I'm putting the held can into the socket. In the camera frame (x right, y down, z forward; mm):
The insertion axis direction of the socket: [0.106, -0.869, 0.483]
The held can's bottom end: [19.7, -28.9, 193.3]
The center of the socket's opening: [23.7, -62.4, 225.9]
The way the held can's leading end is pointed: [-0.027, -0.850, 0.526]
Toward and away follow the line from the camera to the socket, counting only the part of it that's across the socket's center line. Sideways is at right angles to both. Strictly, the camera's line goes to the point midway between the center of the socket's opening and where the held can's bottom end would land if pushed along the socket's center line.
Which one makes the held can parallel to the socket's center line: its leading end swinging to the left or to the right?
right

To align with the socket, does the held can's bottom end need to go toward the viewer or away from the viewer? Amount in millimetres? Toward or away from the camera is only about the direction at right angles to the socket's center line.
12.2 mm away

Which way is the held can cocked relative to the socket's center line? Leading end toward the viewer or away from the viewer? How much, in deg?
2° away

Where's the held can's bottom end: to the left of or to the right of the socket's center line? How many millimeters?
1.3 mm right
